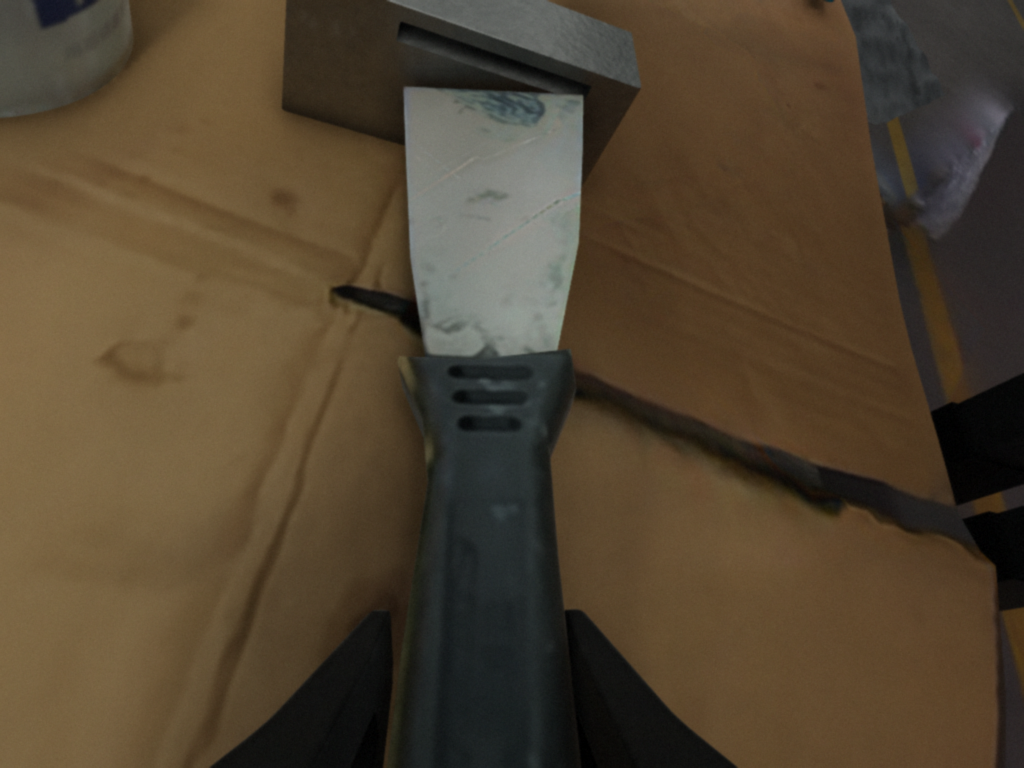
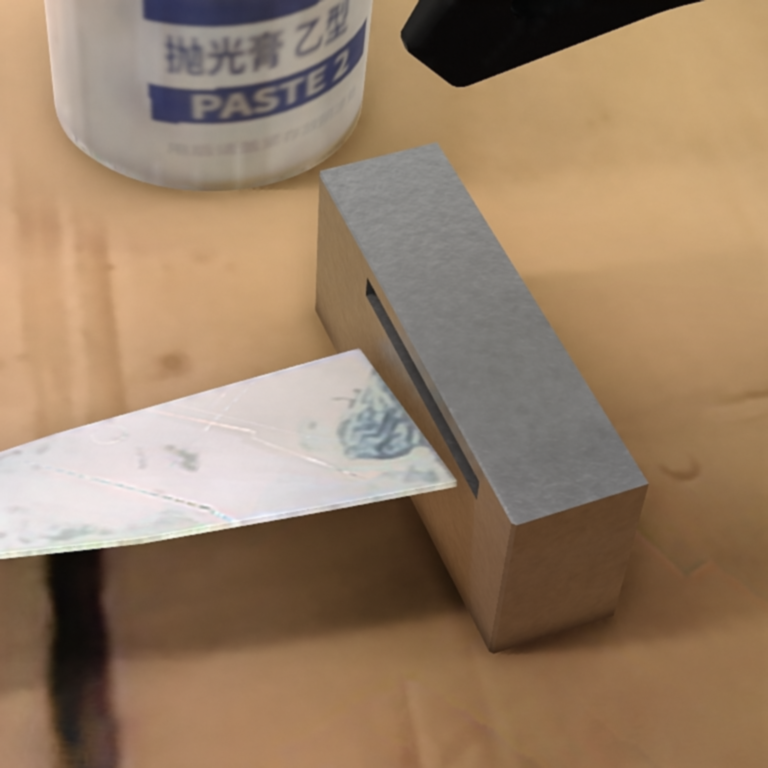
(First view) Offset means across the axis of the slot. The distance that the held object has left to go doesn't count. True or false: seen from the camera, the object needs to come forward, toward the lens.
True
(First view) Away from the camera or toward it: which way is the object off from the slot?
away
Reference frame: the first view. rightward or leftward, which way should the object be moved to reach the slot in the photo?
rightward
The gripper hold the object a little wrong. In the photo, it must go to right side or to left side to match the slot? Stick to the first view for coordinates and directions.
Right side
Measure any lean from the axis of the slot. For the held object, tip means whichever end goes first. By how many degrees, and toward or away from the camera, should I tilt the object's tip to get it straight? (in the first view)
4 degrees, toward the camera.
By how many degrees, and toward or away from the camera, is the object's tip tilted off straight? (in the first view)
4 degrees, away from the camera.
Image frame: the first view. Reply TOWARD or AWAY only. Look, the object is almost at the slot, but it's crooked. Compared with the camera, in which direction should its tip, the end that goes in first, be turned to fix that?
TOWARD
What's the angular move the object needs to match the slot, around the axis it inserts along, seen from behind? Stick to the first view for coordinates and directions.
17 degrees clockwise
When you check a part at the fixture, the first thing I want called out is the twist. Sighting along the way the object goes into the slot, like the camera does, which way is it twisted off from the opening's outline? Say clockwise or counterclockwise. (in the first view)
counterclockwise
